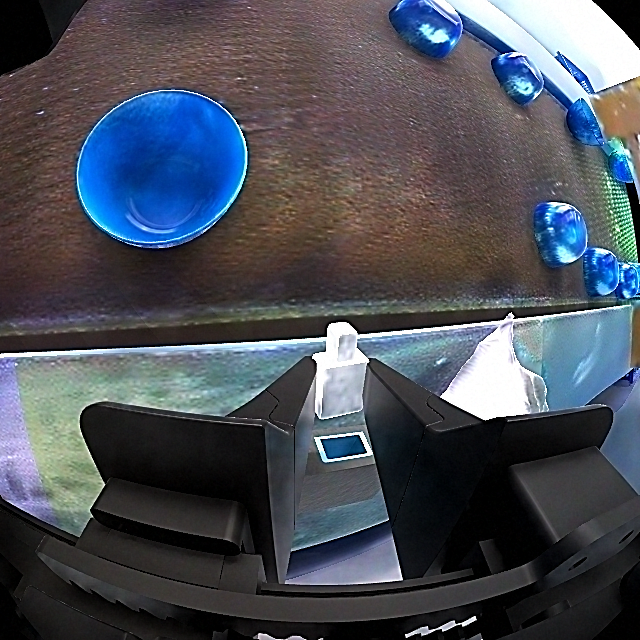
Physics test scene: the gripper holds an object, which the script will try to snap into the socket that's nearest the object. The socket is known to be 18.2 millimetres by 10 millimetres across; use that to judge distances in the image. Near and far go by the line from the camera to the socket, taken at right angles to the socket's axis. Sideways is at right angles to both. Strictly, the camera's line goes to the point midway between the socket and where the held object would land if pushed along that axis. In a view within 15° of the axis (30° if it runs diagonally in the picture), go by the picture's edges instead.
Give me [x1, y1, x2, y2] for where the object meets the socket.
[250, 280, 490, 520]
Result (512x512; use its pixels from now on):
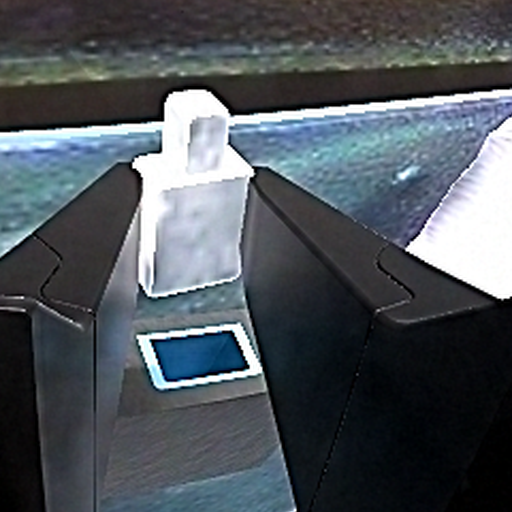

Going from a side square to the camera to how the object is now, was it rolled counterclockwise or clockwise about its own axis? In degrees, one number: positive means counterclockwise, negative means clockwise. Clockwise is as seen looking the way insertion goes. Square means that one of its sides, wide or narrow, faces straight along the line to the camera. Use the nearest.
27

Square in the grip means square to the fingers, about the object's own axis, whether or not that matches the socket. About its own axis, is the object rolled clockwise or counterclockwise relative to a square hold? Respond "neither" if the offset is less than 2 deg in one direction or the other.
Counterclockwise

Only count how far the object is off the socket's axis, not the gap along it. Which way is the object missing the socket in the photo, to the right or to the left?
It's missing it to the left.

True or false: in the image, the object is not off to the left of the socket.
False

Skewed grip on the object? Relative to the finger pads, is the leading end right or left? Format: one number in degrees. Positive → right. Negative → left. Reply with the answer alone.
0

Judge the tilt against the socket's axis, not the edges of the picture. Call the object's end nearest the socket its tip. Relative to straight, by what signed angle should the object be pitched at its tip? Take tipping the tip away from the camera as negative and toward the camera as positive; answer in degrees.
-4°

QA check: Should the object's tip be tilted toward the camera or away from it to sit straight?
The tip should be tilted 4° away from the camera.

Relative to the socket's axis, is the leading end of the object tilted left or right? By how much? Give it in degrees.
Right, 14 deg
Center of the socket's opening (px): (200, 355)
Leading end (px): (184, 274)
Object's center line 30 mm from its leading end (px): (200, 114)
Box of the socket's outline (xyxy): [149, 329, 251, 383]
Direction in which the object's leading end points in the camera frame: [-0.05, 0.92, 0.39]
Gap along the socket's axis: 21.0 mm
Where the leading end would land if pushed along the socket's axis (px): (152, 344)
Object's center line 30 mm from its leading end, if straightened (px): (244, 137)
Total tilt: 15 deg
